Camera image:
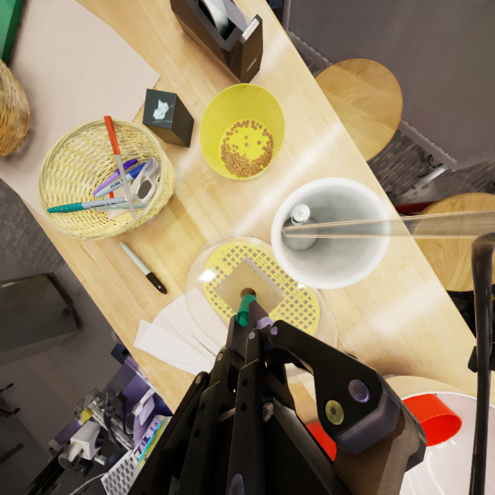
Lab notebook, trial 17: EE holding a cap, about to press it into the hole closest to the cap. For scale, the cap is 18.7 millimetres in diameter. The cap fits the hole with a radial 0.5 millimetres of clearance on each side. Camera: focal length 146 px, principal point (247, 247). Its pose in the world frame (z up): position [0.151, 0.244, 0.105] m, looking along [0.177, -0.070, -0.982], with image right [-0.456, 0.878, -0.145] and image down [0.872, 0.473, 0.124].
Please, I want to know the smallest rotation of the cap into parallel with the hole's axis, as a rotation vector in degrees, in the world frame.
[0, -1, 0]

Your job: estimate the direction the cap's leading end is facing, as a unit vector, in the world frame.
[-0.01, 0.00, -1.00]

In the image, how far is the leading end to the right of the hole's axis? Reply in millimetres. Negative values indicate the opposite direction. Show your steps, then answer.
Leading end at (249, 302), hole at (248, 295)
Gap along the axis ≈ 15.6 mm
Pushed straight in, it lands at (251, 295)
Its miss has a component of 2.8 px to the right
Scale that way ≈ 0.83 px/mm
Offset = 2.8 / 0.83 = 3.4 mm
Answer: 3.4

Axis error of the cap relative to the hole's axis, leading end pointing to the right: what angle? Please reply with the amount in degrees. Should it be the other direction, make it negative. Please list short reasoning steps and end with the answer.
Leading end at (249, 302)
30 mm back along its center line: (244, 318)
If it were straight, that would be at (244, 318)
The difference has a component of 0.1 px to the left
At about 1.11 px/mm, that's 0.1 / 1.11 = 0.1 mm
Its rear end leans asin(0.1 / 30) = 0° that way
Answer: 0
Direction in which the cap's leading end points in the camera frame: [0.15, -0.13, 0.98]
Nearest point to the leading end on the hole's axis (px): (246, 301)
